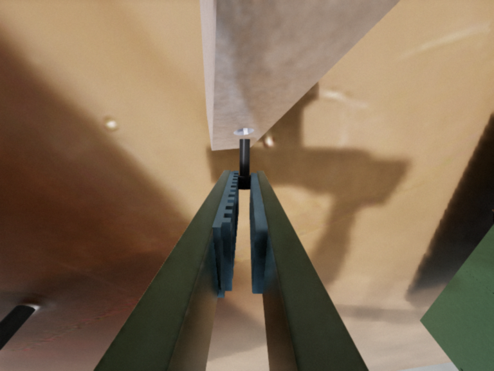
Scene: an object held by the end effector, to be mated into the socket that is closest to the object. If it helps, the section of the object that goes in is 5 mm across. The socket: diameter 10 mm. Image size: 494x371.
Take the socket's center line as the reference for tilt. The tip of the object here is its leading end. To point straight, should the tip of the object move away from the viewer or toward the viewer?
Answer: away
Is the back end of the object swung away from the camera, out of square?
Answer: Yes
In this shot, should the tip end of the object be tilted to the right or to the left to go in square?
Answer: It should be tilted to the left.
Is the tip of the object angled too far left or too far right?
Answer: Too far right
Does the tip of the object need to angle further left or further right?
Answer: Further left
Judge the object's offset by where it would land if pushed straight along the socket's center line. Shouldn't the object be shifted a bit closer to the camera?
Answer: No
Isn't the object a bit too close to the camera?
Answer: Yes
